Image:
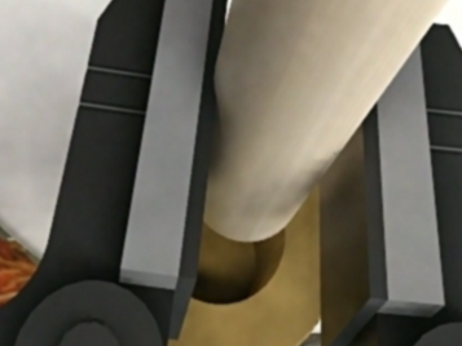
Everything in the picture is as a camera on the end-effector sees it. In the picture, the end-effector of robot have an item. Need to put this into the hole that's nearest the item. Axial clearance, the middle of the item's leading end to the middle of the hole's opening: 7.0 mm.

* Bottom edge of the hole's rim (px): (218, 304)
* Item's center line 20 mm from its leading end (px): (266, 136)
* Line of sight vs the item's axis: 17.1 degrees
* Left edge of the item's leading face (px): (188, 182)

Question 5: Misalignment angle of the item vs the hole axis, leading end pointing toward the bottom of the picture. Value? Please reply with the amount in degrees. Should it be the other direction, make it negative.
-2.2

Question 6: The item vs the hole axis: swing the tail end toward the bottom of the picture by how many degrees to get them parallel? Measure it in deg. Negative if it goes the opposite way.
-2.2
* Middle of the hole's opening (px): (218, 228)
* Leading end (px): (244, 185)
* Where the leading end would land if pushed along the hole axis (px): (232, 200)

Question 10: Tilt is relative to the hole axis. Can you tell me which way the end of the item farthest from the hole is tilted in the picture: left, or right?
Left

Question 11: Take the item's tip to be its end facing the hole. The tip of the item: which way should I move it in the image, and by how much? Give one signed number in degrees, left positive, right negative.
6.0°

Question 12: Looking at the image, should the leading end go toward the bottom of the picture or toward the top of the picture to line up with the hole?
Down

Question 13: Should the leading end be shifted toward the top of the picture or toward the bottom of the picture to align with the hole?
Down
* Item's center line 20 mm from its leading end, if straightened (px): (283, 131)
